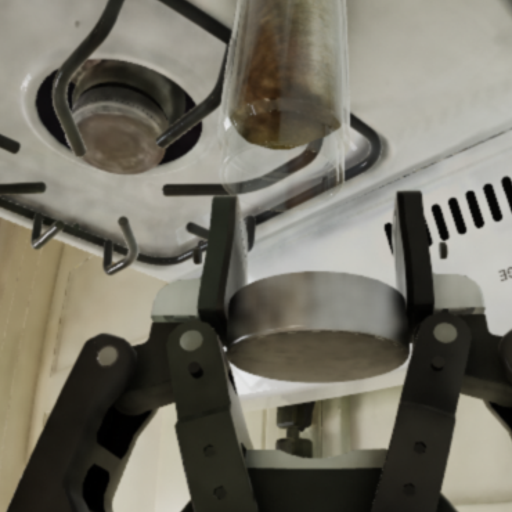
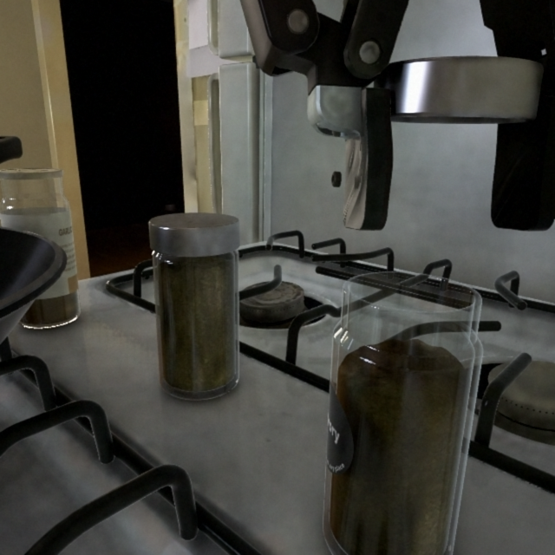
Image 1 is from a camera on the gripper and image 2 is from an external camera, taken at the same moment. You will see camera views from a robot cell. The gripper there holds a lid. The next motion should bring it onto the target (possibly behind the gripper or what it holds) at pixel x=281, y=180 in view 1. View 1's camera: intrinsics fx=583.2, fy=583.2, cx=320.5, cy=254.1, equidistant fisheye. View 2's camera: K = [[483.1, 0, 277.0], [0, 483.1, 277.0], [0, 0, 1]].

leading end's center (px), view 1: (317, 308)
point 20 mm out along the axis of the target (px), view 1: (279, 237)
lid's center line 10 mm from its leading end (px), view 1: (317, 345)
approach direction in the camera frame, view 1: [0.00, -0.90, 0.44]
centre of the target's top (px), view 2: (410, 289)
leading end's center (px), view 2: (449, 120)
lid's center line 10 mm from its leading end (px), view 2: (453, 83)
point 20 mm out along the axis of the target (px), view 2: (417, 221)
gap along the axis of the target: 47.2 mm
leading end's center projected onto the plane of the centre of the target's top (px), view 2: (431, 276)
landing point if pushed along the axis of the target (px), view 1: (318, 154)

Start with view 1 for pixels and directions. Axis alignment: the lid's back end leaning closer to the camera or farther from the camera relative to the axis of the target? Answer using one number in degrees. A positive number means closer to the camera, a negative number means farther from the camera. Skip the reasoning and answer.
1

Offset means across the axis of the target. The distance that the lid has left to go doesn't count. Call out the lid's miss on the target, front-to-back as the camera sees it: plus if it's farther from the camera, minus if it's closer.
-13.8 mm

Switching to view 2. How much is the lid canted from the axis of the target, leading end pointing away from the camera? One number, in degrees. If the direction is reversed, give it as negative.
-1
